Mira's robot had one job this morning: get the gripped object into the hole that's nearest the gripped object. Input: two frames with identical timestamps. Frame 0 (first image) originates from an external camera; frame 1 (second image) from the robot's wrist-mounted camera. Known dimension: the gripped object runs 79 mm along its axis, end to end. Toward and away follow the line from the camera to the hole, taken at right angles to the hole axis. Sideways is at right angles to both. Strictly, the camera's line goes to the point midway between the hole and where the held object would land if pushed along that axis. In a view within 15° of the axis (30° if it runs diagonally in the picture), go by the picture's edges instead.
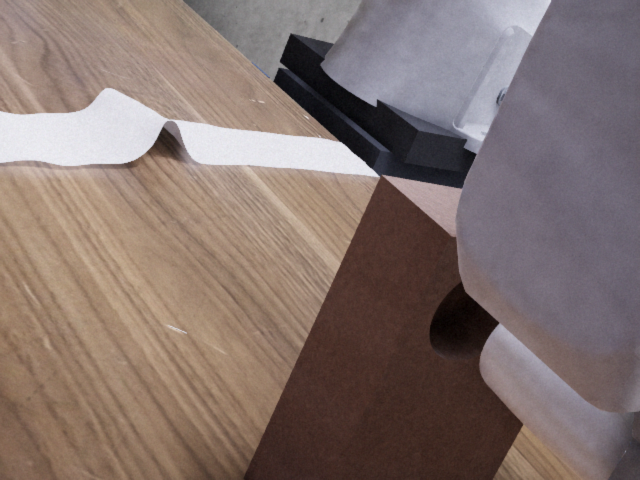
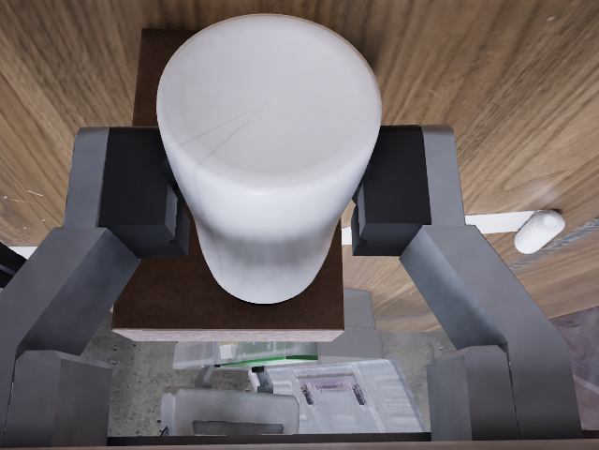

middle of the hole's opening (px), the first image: (478, 314)
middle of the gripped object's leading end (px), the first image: (526, 342)
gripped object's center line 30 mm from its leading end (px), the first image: (605, 417)
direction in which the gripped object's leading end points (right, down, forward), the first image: [-0.49, -0.52, 0.70]
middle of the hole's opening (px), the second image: (264, 257)
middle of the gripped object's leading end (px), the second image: (264, 253)
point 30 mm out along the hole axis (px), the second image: (265, 227)
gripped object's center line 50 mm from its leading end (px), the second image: (267, 181)
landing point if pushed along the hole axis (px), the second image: (264, 267)
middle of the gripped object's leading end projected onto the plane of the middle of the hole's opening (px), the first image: (484, 304)

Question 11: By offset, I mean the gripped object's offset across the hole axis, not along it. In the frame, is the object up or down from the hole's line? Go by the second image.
It's down from the line in the frame.

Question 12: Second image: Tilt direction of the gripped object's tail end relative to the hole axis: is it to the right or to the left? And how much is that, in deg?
0°

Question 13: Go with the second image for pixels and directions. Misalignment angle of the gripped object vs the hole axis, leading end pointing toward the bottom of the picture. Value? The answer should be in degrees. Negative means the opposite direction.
1

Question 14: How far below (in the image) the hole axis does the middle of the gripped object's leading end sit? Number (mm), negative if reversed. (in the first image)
-3.1
